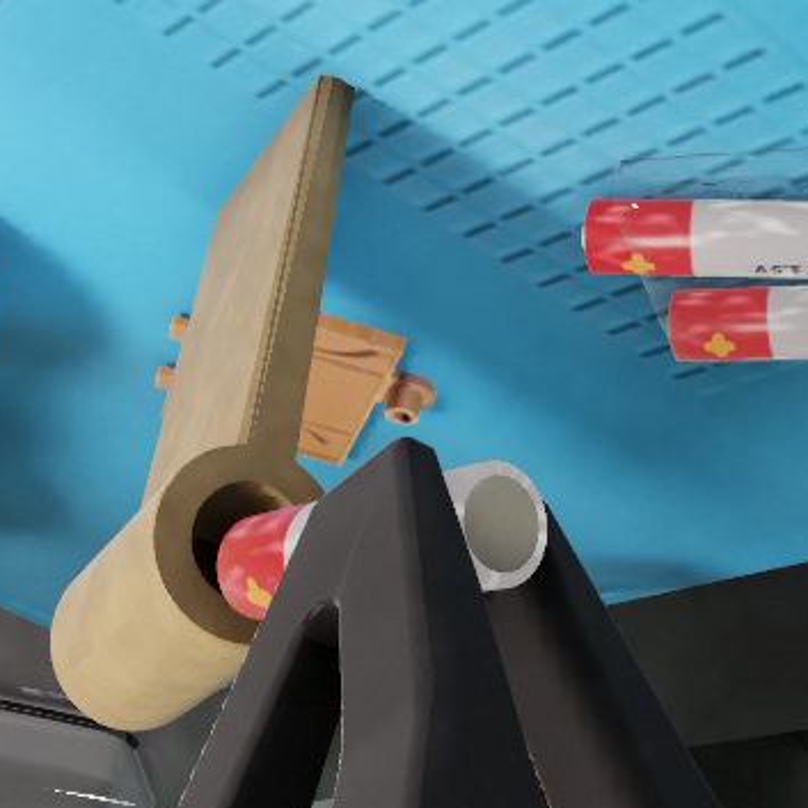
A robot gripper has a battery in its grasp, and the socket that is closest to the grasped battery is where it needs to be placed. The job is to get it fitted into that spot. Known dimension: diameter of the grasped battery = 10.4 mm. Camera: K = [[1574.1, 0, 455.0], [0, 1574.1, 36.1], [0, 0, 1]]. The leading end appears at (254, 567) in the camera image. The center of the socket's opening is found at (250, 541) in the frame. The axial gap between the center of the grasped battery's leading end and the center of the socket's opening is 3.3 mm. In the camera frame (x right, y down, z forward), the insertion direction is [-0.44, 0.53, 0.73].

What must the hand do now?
Swing the battery's back end 9° left and 9° up in the image, pivoting on its leading end. Shift the battery 3.8 mm up in the image. Then push it straight in.

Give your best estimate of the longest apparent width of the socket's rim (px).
125

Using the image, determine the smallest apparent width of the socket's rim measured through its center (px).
114

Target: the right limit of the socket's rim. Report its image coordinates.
(307, 550)

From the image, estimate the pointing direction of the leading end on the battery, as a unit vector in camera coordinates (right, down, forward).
[-0.57, 0.34, 0.75]

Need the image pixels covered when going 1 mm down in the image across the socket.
9.2

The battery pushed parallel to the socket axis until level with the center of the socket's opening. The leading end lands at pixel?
(243, 576)

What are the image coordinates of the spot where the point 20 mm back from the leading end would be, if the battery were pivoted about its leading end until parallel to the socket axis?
(325, 509)
